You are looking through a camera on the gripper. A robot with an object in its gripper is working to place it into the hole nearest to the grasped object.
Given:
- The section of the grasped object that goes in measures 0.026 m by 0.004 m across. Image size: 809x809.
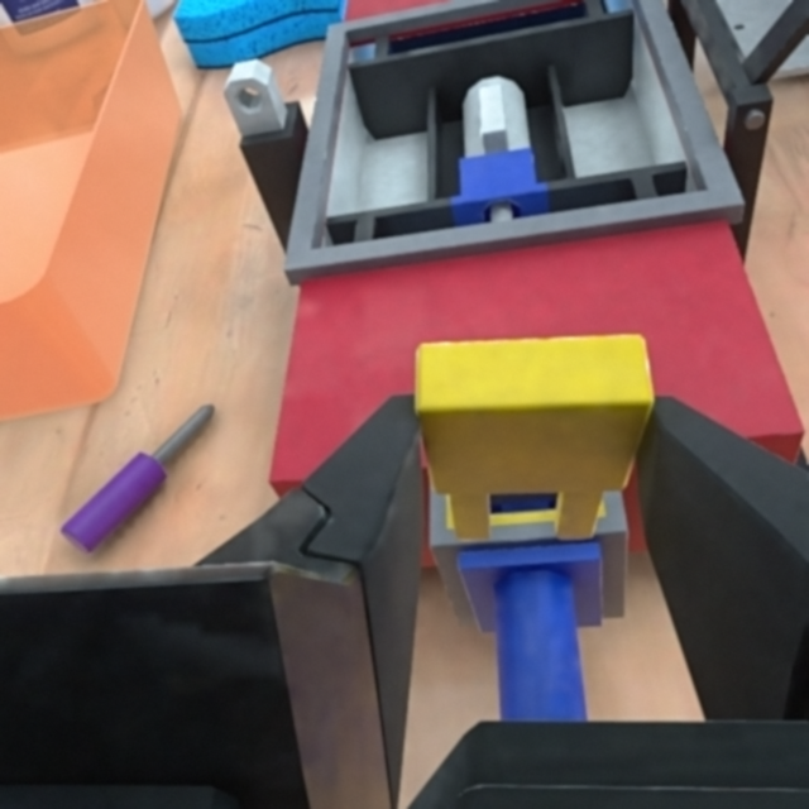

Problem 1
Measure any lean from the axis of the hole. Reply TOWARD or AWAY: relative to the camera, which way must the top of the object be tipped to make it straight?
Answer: AWAY

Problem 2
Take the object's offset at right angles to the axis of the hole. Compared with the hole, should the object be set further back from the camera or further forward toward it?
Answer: Further back

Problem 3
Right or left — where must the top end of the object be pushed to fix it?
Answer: It must be pushed to the left.

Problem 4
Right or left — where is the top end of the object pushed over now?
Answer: It is pushed over to the right.

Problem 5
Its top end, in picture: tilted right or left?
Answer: right
